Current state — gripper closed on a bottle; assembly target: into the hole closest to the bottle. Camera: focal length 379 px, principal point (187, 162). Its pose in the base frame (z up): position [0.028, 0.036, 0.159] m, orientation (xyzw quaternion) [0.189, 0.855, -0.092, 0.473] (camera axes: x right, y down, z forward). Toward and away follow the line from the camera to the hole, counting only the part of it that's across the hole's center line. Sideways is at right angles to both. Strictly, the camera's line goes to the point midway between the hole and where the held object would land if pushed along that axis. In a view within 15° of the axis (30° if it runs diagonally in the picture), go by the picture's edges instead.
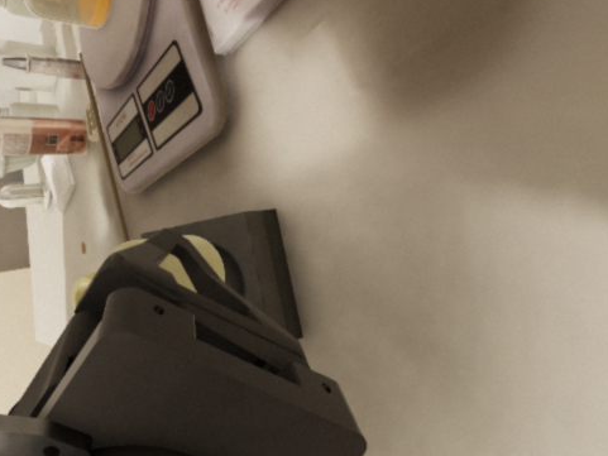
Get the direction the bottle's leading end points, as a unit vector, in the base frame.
[0.40, -0.05, -0.91]
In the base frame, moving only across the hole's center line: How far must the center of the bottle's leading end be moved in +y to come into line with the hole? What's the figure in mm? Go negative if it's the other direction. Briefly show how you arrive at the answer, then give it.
Move down in the image ≈ 7.7 mm, along [0.01, 1.00, -0.07]
Move away from the camera ≈ -2.1 mm, along [0.92, 0.02, 0.39]
y: 7.7 × 1.0 + -2.1 × 0.02 = 7.7 mm
Answer: +7.7
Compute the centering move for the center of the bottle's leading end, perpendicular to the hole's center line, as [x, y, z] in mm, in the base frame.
[-1.9, 7.6, -1.4]
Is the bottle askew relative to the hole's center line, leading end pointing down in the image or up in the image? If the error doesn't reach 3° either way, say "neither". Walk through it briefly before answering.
Leading end at (194, 272)
10 mm back along its center line: (183, 275)
If it were straight, that would be at (183, 275)
The difference has a component of 0.5 px up in the image
At about 2.02 px/mm, that's 0.5 / 2.02 = 0.2 mm
Its rear end leans asin(0.2 / 10) = 1° that way, so its leading end points down in the image
Answer: neither
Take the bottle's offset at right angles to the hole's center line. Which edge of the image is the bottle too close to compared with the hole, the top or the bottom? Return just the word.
top
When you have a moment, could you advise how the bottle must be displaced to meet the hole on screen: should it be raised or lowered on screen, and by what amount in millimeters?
Lowered, 7.7 mm
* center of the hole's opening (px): (207, 283)
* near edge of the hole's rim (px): (241, 273)
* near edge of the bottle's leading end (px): (224, 262)
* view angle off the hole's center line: 34°
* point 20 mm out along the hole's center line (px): (186, 291)
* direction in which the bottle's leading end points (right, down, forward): [0.57, 0.10, 0.82]
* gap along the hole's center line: 6.1 mm
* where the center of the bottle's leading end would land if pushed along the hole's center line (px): (200, 270)
